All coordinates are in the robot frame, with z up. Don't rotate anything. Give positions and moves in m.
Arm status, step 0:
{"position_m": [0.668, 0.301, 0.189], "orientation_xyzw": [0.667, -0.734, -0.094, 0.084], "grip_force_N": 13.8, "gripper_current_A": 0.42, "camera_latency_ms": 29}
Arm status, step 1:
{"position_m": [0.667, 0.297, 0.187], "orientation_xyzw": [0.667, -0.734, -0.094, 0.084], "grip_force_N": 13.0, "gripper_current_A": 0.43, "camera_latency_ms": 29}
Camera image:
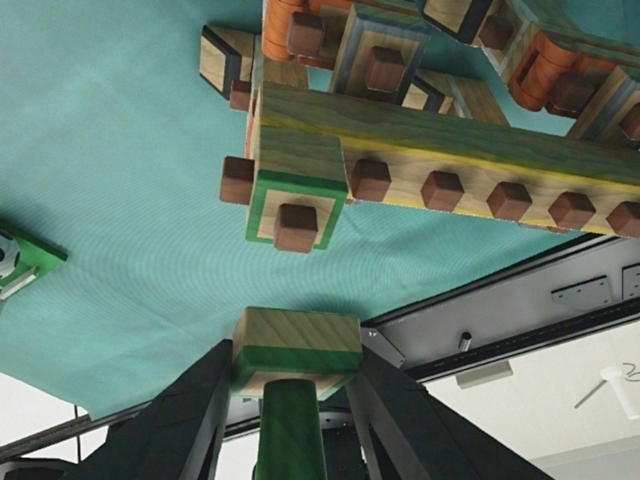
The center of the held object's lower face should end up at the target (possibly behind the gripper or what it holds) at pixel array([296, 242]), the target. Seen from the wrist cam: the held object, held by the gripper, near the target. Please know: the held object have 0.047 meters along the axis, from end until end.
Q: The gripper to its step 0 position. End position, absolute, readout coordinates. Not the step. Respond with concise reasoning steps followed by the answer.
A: Now at [0.667, 0.297, 0.187]
Move by [0.001, 0.004, 0.002]
x: 0.667 + 0.001 = 0.668
y: 0.297 + 0.004 = 0.301
z: 0.187 + 0.002 = 0.189
Final answer: [0.668, 0.301, 0.189]

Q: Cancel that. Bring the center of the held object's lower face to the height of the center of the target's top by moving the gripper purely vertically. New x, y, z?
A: [0.667, 0.297, 0.153]

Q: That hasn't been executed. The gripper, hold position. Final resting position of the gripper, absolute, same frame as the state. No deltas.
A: [0.667, 0.297, 0.187]
